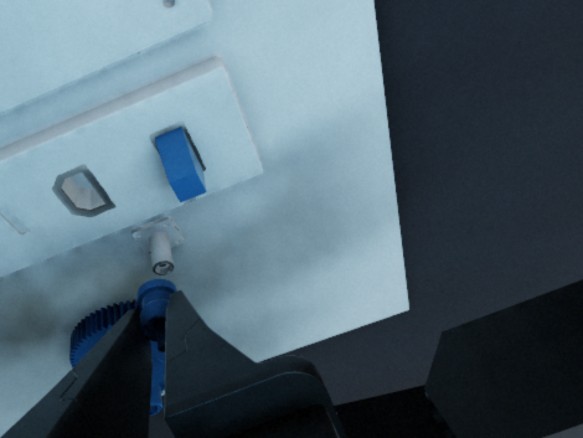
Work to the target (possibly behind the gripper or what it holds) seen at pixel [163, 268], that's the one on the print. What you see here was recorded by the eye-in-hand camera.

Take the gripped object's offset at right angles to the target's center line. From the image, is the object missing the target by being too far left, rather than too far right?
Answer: Yes
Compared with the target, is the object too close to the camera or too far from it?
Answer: Too close
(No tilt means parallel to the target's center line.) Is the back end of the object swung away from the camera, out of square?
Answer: No
